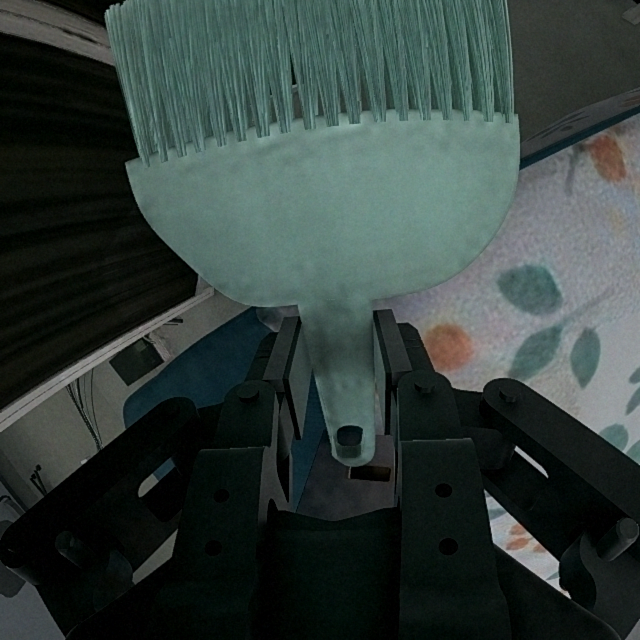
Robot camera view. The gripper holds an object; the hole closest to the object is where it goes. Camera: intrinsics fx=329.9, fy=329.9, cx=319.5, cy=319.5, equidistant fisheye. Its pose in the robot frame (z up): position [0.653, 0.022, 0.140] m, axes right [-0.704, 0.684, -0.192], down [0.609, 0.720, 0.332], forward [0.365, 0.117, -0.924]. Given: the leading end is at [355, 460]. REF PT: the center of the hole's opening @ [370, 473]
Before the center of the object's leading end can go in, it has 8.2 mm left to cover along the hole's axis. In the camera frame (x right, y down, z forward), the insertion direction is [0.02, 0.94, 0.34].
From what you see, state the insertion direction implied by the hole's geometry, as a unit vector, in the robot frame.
[0.68, 0.73, 0.00]

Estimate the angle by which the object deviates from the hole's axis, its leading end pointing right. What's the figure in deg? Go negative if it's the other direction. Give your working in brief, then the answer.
Leading end at [355, 460]
50 mm back along its center line: [346, 374]
If it were straight, that would be at [360, 363]
The difference has a component of 12.4 px left
At about 2.75 px/mm, that's 12.4 / 2.75 = 4.5 mm
Its rear end leans asin(4.5 / 50) = 5° that way, so its leading end points right
Answer: +5

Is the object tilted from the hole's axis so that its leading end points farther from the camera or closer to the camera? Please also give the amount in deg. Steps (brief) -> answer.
If it were straight, the object would be seen about 46° from end-on
It's seen about 38° from end-on
Its rear end leans 46 - 38 = 8° closer to the camera, so its leading end points farther from the camera
Answer: 8 degrees farther

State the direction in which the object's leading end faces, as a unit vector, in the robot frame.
[0.61, 0.78, -0.15]

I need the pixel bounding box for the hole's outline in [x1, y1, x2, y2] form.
[347, 463, 391, 482]

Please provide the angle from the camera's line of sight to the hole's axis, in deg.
44

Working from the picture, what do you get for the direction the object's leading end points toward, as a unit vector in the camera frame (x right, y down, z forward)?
[0.13, 0.88, 0.46]

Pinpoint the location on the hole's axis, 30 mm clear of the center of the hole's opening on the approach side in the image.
[374, 423]

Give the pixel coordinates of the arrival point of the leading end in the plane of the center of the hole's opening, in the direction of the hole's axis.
[354, 473]
